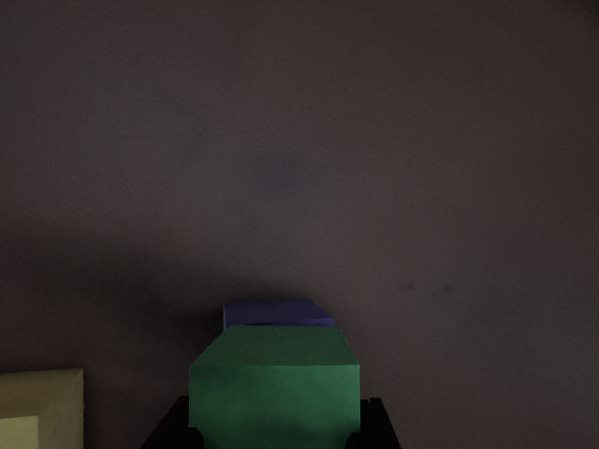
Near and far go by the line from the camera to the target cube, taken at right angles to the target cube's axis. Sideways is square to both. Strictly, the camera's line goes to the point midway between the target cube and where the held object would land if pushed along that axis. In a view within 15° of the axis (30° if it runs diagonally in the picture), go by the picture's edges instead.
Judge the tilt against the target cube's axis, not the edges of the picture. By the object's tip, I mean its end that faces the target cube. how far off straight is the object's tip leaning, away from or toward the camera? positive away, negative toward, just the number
+7°
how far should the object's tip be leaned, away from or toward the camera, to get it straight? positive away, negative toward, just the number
-7°
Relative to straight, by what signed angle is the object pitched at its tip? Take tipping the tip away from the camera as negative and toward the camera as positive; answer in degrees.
-7°
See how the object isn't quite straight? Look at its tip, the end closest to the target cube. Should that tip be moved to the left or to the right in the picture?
Left
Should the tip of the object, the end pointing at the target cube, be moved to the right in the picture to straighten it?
No
